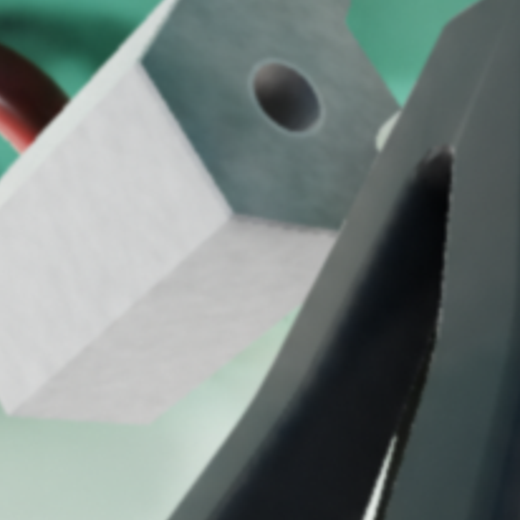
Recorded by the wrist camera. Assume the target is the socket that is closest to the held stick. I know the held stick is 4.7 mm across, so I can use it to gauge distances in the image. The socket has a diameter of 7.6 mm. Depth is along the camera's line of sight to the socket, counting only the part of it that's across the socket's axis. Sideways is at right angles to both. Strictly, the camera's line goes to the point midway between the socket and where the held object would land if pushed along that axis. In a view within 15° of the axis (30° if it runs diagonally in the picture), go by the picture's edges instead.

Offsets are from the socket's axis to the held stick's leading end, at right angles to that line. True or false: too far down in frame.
True

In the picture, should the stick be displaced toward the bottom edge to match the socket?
No

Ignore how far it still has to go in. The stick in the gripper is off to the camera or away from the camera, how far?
To the camera, 4.9 mm.

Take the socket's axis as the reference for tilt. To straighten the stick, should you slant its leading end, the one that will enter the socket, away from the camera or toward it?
toward

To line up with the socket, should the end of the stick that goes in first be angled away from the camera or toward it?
toward

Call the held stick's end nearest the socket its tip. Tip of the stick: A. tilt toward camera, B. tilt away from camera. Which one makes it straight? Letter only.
A
